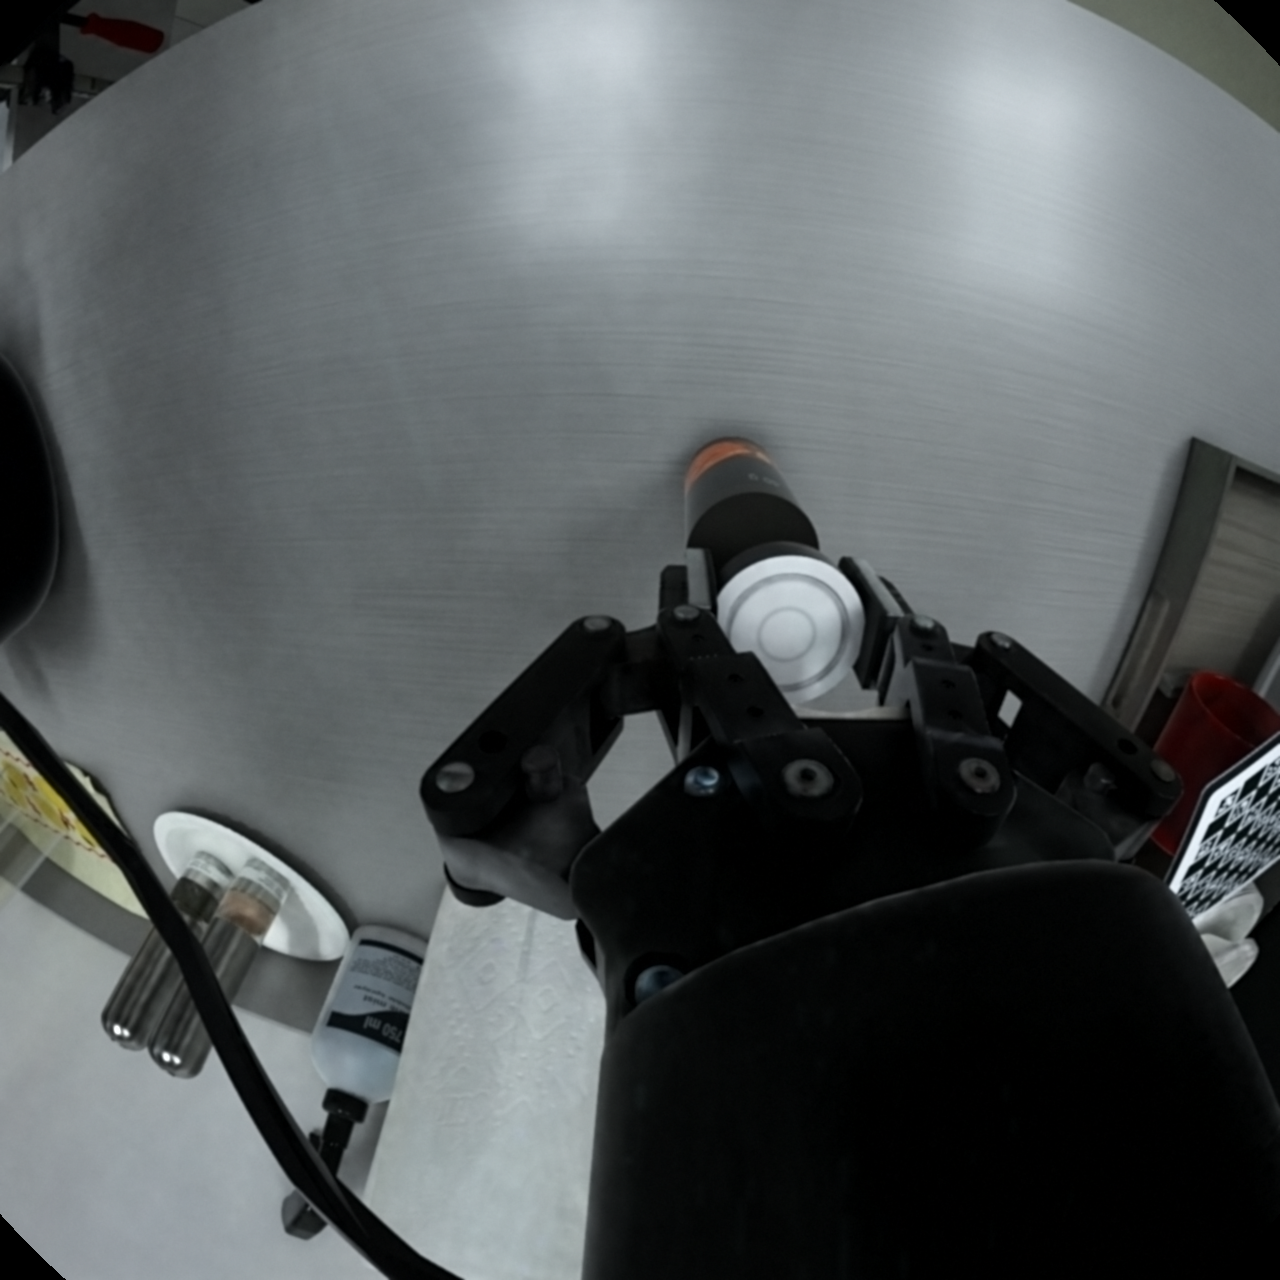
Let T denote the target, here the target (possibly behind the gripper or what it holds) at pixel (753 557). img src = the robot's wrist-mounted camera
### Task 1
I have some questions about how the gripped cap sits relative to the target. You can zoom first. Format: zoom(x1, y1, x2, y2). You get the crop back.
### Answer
zoom(620, 410, 930, 720)
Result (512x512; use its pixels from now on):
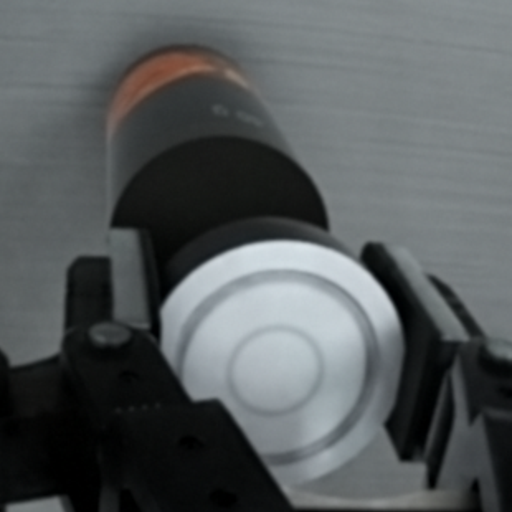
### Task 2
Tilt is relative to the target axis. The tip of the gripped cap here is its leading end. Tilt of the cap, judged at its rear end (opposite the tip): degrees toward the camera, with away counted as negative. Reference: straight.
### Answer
5°
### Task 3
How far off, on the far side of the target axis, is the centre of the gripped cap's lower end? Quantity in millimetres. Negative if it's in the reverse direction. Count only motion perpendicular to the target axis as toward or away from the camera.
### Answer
7.5
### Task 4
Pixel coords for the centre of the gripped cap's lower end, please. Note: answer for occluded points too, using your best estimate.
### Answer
(262, 339)
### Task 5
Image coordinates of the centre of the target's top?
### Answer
(220, 243)
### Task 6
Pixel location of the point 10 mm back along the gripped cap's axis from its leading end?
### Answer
(272, 364)
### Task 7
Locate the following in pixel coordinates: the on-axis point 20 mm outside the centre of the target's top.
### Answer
(232, 291)
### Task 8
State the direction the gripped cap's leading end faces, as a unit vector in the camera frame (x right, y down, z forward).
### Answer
[0.05, -0.42, 0.90]
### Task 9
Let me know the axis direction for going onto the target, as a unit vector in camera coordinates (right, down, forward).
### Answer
[0.07, -0.51, 0.86]
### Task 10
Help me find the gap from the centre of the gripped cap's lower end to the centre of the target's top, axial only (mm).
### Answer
24.1
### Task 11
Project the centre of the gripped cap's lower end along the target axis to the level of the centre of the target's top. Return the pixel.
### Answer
(244, 276)
